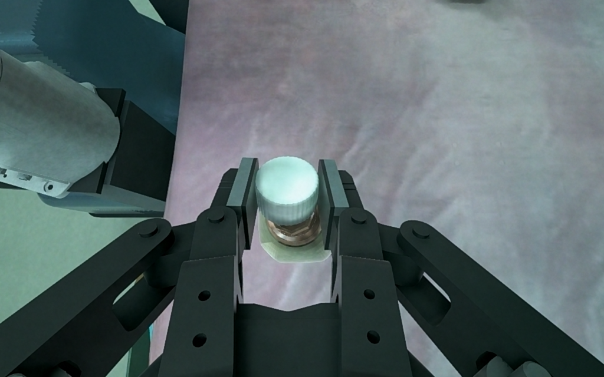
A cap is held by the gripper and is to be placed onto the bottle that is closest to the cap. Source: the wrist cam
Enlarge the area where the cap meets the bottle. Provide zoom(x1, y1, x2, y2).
zoom(230, 160, 330, 260)
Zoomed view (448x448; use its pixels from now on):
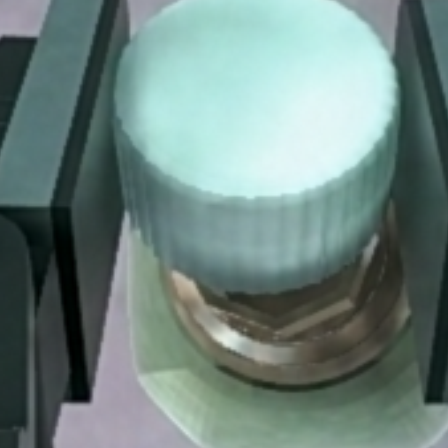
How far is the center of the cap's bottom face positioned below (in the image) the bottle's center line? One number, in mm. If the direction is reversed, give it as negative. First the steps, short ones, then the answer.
Leading end at [258, 178], bottle at [273, 229]
Gap along the axis ≈ 14.2 mm
Pushed straight on, it lands at [273, 200]
Its miss has a component of 28.4 px up in the image
Scale that way ≈ 8.37 px/mm
Offset = 28.4 / 8.37 = 3.4 mm
So: -3.4
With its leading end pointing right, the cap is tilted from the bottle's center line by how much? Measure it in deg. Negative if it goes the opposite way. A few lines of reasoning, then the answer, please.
Leading end at [258, 178]
10 mm back along its center line: [256, 120]
If it were straight, that would be at [245, 159]
The difference has a component of 9.7 px right
At about 9.98 px/mm, that's 9.7 / 9.98 = 1.0 mm
Its tail end leans asin(1.0 / 10) = 6° that way, so its leading end points left
So: -6
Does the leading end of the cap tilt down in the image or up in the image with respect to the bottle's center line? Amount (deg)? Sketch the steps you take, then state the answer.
Leading end at [258, 178]
10 mm back along its center line: [256, 120]
If it were straight, that would be at [245, 159]
The difference has a component of 41.3 px up in the image
At about 9.81 px/mm, that's 41.3 / 9.81 = 4.2 mm
Its tail end leans asin(4.2 / 10) = 25° that way, so its leading end points down in the image
So: 25 deg down
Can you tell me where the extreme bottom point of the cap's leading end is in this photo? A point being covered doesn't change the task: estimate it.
[255, 296]
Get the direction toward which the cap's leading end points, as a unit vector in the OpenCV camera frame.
[-0.03, 0.62, 0.79]
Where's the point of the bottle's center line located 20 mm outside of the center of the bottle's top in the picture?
[251, 200]
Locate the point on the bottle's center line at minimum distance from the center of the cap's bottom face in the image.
[258, 209]
